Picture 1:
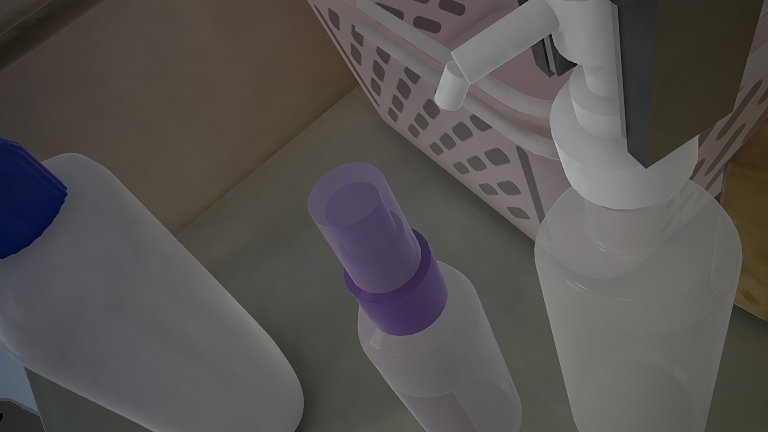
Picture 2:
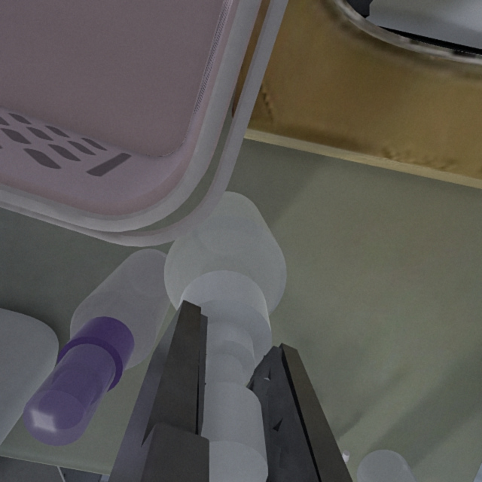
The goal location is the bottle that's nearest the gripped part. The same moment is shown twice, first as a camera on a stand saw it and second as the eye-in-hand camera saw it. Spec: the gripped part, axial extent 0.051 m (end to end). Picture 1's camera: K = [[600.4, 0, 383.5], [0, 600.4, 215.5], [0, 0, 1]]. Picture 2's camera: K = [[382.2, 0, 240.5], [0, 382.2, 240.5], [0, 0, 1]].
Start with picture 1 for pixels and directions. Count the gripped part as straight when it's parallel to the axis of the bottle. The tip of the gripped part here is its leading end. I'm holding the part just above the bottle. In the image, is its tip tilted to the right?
Yes
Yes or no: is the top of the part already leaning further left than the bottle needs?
yes
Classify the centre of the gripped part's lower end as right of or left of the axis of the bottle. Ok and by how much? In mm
left, 0.3 mm
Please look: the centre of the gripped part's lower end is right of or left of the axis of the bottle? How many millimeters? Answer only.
left, 0.3 mm
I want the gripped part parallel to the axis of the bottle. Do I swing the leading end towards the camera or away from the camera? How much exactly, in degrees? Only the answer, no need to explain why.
towards, 10.9°
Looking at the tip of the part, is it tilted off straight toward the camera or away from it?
Away
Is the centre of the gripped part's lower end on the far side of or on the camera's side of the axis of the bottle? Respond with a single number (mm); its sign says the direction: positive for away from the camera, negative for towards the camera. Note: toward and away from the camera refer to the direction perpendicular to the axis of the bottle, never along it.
0.7
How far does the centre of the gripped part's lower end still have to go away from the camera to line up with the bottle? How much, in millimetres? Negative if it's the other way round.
-0.7
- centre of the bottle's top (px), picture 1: (631, 215)
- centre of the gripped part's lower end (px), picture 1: (628, 154)
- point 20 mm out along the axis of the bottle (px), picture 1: (629, 154)
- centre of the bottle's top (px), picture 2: (225, 287)
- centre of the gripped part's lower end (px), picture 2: (223, 307)
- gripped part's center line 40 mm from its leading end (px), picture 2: (217, 426)
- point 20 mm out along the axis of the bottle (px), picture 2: (224, 310)
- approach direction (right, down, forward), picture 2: [-0.03, -0.21, 0.98]
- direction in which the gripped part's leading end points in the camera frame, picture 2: [-0.01, -0.41, 0.91]
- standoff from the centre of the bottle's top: 19.3 mm
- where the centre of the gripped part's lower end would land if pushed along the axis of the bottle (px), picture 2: (223, 286)
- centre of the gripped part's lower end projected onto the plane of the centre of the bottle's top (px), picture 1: (629, 212)
